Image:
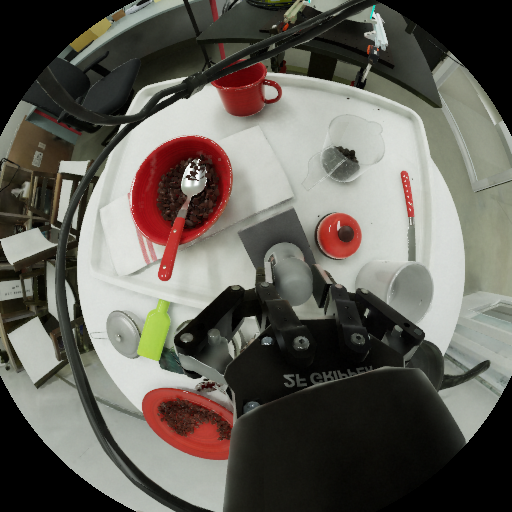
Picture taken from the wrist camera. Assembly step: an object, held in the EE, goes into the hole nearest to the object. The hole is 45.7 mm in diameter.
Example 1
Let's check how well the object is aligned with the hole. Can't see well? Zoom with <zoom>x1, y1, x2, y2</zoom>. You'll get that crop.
<zoom>230, 210, 330, 310</zoom>
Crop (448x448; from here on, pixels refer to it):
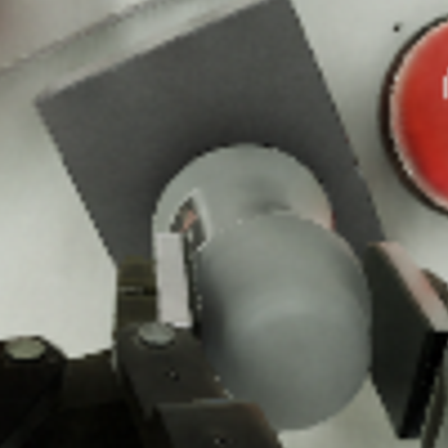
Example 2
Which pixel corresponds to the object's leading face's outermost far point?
(250, 313)
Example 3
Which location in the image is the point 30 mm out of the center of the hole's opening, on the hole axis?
(249, 278)
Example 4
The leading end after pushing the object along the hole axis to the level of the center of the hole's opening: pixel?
(241, 223)
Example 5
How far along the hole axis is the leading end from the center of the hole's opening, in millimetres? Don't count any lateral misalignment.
Unclear at this size: about 0 to 21 mm. A closer look would settle it.
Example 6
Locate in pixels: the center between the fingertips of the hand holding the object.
(272, 285)
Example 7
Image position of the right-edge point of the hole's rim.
(334, 221)
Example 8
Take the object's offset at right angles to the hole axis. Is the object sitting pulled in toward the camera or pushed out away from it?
Pulled in toward the camera, 2 mm.
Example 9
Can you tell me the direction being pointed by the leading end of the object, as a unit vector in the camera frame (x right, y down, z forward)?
[0.00, -0.31, 0.95]
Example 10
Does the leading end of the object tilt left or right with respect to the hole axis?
left
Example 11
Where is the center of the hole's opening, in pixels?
(245, 230)
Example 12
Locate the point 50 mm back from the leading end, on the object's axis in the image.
(276, 319)
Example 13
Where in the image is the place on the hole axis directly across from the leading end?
(246, 240)
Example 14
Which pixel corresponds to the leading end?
(242, 232)
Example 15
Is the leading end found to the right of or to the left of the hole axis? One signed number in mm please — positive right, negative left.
-1
